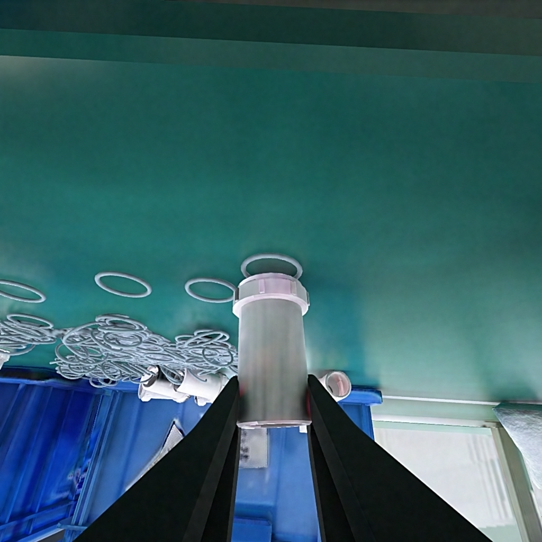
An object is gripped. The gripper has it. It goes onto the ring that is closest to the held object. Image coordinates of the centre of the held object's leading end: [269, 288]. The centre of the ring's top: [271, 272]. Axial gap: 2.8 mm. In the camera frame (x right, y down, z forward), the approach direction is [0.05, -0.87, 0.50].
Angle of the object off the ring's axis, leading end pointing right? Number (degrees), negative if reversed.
-5

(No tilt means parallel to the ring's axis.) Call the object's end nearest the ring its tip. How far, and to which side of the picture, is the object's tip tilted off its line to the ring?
5° to the left

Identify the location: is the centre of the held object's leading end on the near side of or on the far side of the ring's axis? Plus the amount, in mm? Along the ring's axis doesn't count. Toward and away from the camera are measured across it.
Far side, 8 mm

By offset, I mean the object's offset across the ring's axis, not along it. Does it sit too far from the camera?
Yes.

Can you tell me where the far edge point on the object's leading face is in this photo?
[269, 301]

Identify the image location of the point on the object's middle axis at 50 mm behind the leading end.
[274, 424]

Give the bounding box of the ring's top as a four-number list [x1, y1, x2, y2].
[240, 255, 302, 286]

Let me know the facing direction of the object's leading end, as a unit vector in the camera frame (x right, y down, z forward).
[-0.03, -0.86, 0.51]

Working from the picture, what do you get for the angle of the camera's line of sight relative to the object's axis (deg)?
62°

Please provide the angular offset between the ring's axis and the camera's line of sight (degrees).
60°

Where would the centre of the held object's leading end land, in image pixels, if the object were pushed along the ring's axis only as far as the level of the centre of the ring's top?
[270, 282]

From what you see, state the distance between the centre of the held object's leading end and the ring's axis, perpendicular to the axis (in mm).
8 mm
